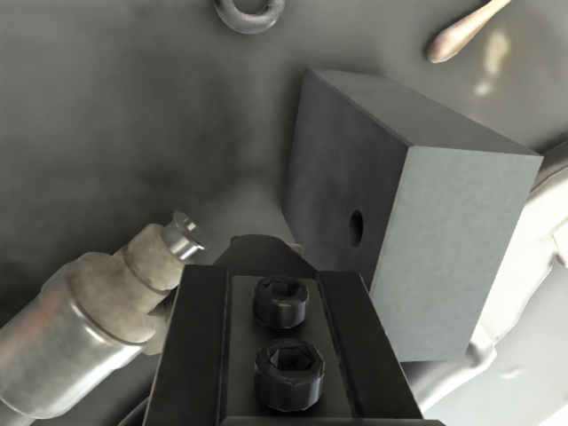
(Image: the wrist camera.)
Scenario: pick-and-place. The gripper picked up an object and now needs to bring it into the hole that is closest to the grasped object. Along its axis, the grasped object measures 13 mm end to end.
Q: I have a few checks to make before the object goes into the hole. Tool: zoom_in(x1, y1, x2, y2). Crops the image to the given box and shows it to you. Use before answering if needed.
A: zoom_in(260, 190, 380, 310)
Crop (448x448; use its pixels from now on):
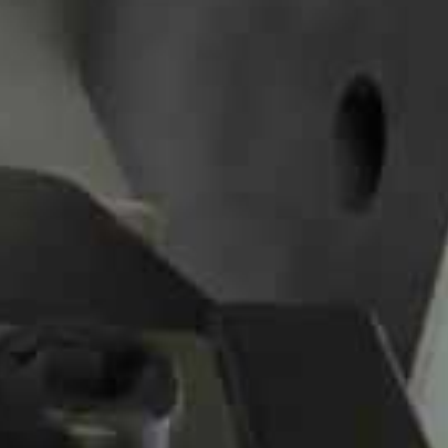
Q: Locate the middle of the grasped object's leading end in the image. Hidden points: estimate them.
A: [161, 245]
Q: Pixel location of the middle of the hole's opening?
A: [358, 144]
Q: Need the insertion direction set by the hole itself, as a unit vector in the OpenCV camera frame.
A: [0.97, 0.04, 0.26]
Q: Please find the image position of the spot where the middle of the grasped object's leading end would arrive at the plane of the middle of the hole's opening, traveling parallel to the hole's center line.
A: [215, 246]
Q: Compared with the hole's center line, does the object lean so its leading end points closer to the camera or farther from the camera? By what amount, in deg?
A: 12° closer
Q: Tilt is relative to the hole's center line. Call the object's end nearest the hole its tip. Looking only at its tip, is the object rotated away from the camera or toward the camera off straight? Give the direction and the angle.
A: Toward the camera, 12°
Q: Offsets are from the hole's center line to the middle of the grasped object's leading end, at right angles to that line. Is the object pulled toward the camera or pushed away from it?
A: pushed
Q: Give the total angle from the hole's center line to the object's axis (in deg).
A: 12
